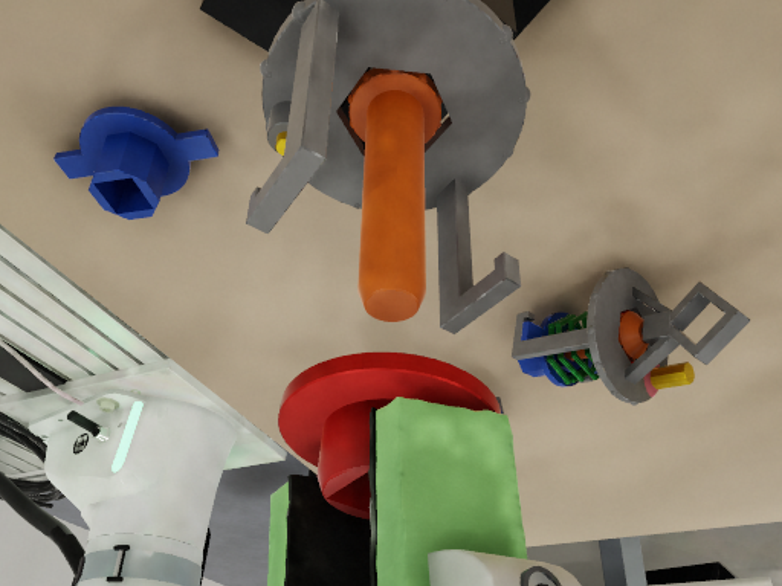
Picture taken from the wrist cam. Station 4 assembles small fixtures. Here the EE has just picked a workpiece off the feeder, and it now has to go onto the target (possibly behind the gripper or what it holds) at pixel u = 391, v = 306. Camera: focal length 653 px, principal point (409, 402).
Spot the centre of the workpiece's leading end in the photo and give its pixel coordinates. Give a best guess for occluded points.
(390, 416)
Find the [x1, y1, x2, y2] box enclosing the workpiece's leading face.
[281, 350, 500, 467]
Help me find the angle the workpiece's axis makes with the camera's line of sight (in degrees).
58°
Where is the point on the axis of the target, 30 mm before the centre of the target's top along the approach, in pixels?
(388, 440)
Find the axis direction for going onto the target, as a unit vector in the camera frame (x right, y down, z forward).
[0.00, -0.87, 0.49]
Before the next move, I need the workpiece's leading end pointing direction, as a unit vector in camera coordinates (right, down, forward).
[0.04, -0.83, 0.55]
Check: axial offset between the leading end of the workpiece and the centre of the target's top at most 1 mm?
No
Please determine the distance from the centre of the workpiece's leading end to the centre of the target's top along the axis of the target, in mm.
25 mm
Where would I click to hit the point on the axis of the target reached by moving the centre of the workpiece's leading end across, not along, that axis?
(389, 416)
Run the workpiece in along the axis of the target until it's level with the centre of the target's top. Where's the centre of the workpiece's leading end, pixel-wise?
(392, 307)
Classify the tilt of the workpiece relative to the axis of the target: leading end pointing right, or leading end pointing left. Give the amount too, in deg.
Right, 2°
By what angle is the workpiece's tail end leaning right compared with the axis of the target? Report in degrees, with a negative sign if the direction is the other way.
-2
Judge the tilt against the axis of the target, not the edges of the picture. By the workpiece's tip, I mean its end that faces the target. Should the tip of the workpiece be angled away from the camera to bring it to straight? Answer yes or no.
no
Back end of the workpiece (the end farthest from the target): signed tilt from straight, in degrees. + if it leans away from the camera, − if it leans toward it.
-4°
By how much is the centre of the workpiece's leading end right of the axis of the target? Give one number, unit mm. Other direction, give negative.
0
